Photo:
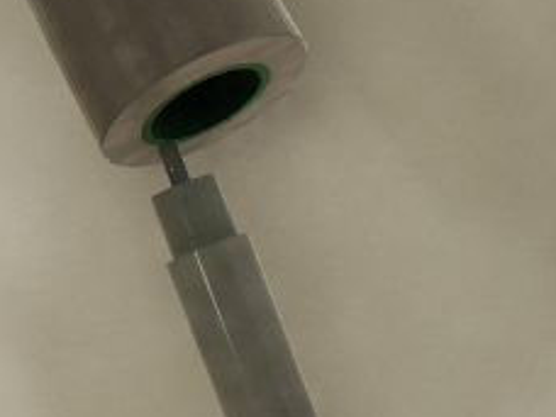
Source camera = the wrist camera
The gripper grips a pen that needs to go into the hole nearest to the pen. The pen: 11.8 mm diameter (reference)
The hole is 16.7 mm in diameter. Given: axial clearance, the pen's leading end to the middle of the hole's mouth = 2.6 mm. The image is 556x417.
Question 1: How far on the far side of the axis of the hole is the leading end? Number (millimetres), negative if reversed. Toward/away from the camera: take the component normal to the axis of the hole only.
-3

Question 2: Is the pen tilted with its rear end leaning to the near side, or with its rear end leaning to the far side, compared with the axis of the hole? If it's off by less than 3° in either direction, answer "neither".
far side

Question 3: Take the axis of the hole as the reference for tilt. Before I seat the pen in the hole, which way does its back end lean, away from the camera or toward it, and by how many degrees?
Away from the camera, by 11 degrees.

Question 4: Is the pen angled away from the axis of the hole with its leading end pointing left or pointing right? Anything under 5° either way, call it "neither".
right
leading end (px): (164, 140)
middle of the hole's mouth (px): (206, 105)
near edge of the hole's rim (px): (196, 83)
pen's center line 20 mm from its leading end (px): (219, 281)
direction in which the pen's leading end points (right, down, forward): [-0.36, -0.93, 0.07]
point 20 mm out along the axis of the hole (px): (274, 233)
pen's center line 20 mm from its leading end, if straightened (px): (232, 271)
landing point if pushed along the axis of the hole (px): (156, 123)
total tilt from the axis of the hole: 13°
